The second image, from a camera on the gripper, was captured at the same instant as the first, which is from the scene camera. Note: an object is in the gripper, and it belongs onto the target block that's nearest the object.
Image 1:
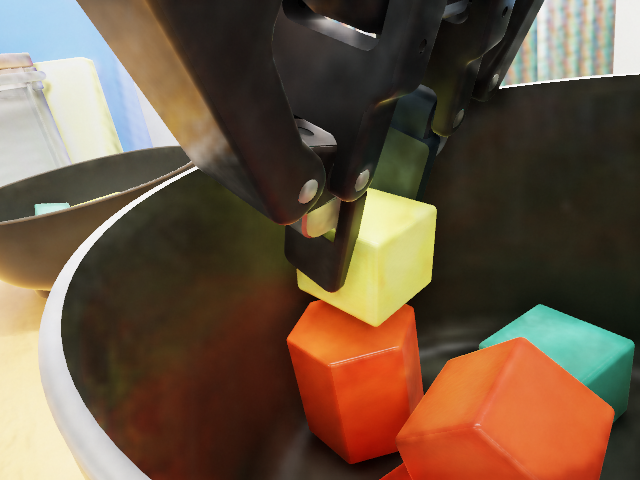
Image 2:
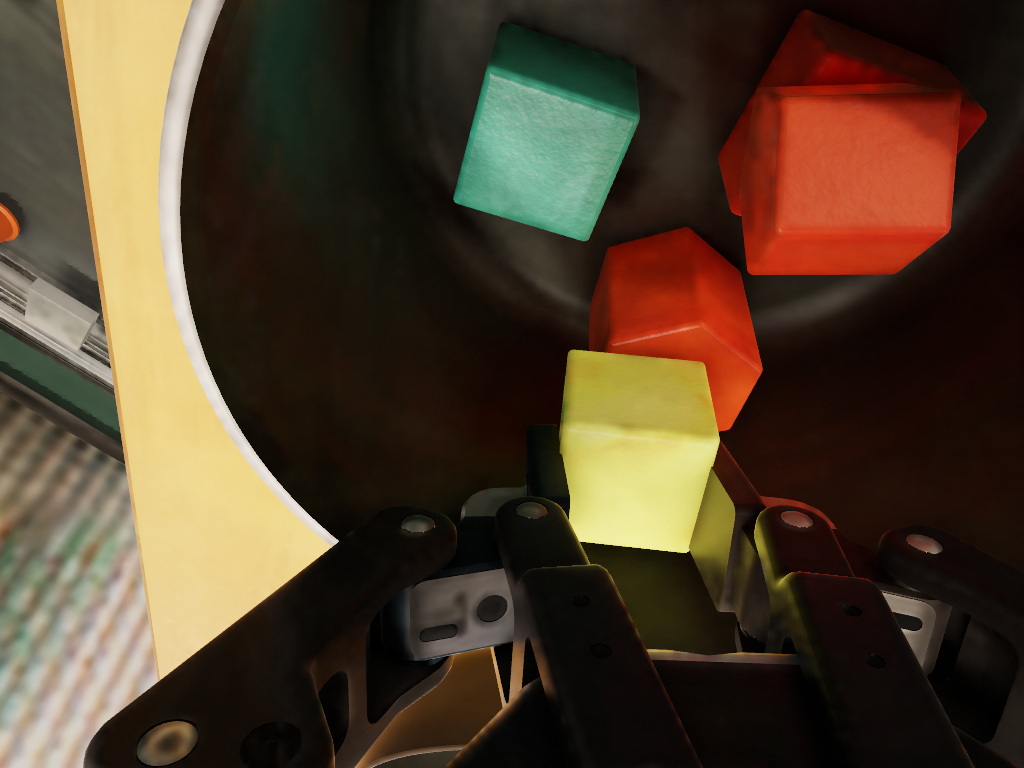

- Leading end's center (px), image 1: [364, 286]
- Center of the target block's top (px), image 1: [350, 321]
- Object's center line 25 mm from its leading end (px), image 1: [364, 218]
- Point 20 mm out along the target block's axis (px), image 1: [340, 266]
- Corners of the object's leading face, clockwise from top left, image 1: [296, 288], [354, 252], [432, 283], [377, 330]
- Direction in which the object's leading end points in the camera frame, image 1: [0.05, 0.87, 0.48]
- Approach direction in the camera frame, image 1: [0.18, 0.90, 0.40]
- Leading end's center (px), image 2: [626, 411]
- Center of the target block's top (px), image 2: [672, 389]
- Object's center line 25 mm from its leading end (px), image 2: [629, 484]
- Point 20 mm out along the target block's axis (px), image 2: [679, 452]
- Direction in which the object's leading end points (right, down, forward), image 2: [0.10, -0.58, 0.81]
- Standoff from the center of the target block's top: 6.8 mm
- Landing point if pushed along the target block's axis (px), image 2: [625, 390]
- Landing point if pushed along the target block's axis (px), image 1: [367, 303]
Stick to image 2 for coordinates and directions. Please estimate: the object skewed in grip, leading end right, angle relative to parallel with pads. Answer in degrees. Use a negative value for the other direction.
5.2
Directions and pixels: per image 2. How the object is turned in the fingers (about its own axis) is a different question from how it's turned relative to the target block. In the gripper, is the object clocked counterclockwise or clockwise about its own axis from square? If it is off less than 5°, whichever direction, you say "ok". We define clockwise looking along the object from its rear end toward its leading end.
ok
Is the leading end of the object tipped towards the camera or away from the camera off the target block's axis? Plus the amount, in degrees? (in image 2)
Away, 8.8°
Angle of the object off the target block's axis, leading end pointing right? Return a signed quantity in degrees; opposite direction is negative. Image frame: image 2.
-0.6
